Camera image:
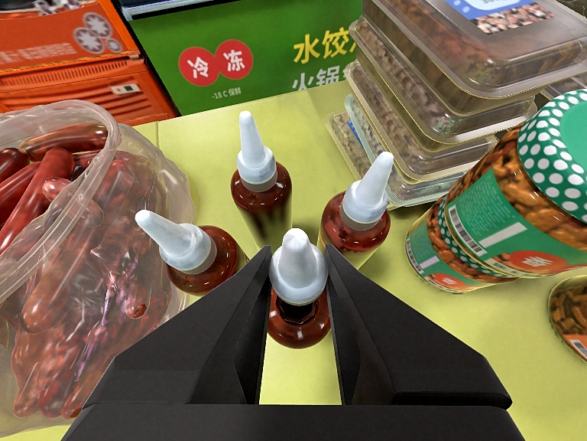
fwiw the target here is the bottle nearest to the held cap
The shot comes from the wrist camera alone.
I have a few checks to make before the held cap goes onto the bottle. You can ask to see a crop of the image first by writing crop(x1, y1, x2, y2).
crop(230, 230, 360, 360)
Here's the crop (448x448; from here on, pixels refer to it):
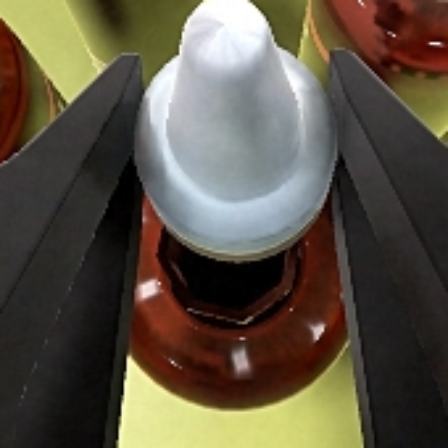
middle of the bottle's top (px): (229, 241)
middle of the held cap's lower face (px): (237, 165)
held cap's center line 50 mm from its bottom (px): (231, 60)
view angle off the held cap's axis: 11°
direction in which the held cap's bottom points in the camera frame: [0.03, 0.42, 0.91]

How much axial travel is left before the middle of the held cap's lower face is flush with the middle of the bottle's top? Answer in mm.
Unclear from nearly end-on: roughly 0 to 8 mm. A look from the side would help.
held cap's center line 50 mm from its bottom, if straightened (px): (229, 62)
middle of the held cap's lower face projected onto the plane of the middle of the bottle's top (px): (237, 172)

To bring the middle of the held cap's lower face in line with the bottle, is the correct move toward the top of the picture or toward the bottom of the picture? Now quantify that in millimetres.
down, 10 mm
